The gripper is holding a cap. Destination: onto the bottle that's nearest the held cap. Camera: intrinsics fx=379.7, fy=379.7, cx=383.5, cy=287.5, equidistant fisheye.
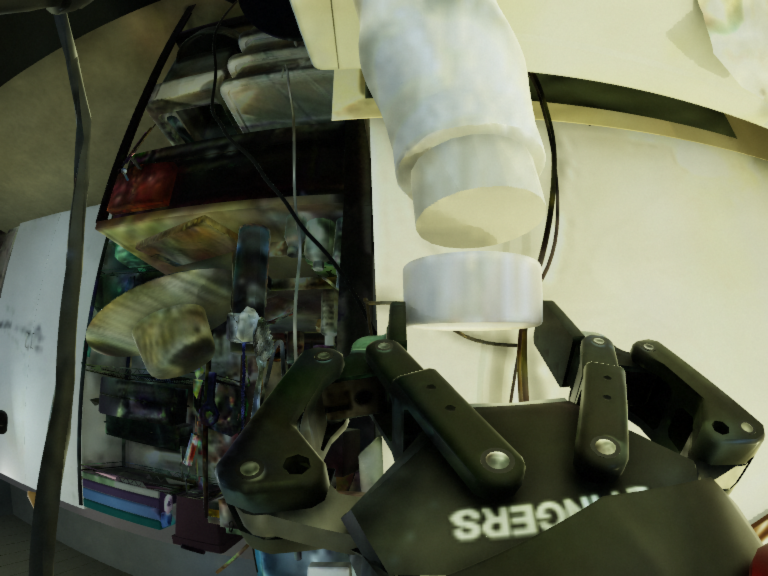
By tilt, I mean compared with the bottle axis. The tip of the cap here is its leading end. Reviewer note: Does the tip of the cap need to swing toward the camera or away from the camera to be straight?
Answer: The tip needs to swing 7° away from the camera.

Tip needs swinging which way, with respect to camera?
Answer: Away from the camera.

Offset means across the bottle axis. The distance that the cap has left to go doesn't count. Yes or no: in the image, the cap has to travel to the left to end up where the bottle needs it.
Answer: No

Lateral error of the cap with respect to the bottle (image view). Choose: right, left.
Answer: Left

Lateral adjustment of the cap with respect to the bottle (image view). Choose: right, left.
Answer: Right

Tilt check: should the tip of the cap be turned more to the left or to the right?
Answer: left

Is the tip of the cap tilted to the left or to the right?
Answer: The tip is tilted to the right.

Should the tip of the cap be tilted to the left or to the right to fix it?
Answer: The tip should be tilted to the left.

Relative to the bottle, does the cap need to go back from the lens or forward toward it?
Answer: Forward toward the lens, 16.6 mm.

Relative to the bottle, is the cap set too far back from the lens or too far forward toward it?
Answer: Too far back from the lens, 16.6 mm.

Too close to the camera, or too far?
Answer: Too far.
